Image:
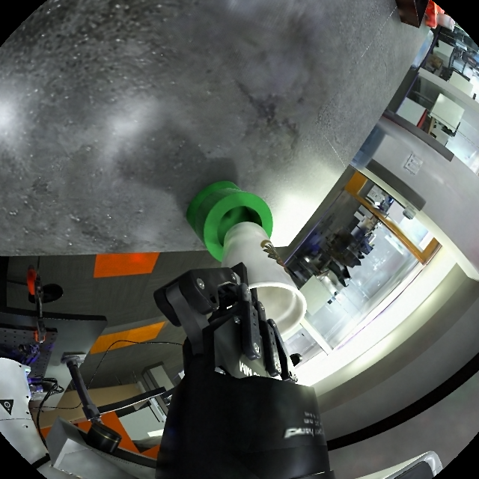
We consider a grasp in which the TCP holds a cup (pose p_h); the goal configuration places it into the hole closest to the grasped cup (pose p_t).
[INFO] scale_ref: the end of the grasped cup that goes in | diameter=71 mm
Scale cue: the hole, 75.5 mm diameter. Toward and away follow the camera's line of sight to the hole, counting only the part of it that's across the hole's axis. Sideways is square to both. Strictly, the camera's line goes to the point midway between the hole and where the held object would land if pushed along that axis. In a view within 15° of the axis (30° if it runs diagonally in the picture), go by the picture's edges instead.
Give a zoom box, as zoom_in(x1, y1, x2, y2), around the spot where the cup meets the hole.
zoom_in(170, 200, 340, 370)
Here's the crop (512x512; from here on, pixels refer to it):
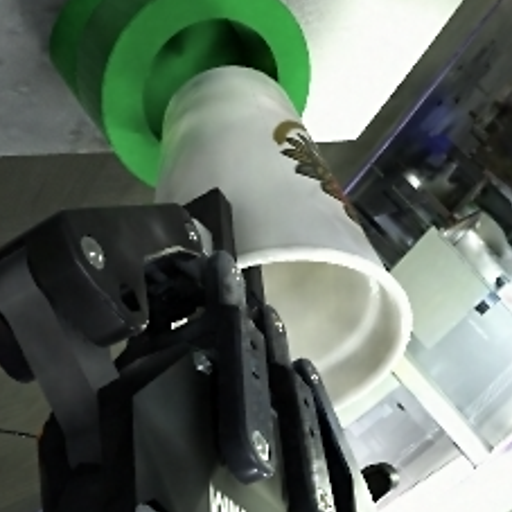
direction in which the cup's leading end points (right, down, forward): [-0.08, -0.50, 0.86]
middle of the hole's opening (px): (213, 91)
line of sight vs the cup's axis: 31.1°
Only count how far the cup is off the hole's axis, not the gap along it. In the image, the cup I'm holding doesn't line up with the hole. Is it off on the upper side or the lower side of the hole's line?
lower
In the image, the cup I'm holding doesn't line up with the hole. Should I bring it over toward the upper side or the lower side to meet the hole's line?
upper
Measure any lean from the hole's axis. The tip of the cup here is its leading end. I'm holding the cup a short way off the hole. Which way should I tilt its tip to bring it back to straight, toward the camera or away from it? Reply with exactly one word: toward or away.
toward
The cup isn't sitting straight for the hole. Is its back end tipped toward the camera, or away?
Toward
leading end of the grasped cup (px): (228, 123)
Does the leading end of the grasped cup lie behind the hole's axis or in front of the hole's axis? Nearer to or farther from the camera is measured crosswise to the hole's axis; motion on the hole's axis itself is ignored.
behind
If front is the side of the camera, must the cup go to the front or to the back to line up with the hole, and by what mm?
To the front, 10.9 mm.
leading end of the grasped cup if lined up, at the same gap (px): (223, 98)
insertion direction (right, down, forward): [-0.40, -0.32, 0.86]
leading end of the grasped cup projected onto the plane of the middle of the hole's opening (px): (218, 115)
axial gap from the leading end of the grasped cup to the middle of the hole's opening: 1.21 cm
